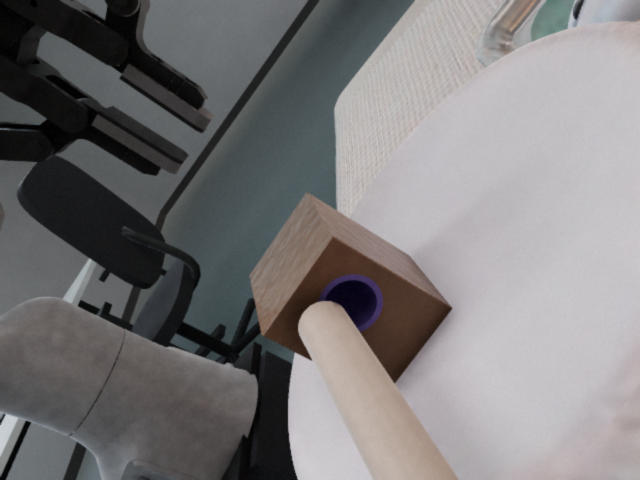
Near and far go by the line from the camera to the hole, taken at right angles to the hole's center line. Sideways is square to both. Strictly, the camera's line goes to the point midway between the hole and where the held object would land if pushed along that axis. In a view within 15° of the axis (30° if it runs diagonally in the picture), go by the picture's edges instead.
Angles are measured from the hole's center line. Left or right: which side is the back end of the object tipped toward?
Right
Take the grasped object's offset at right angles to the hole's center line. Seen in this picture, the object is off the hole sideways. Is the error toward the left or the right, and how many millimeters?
Toward the left, 10 mm
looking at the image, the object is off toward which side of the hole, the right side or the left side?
the left side
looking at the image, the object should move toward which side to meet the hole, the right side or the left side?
the right side
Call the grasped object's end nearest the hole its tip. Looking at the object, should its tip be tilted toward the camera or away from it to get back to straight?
away
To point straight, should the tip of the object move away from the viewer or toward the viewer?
away
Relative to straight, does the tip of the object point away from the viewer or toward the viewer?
toward
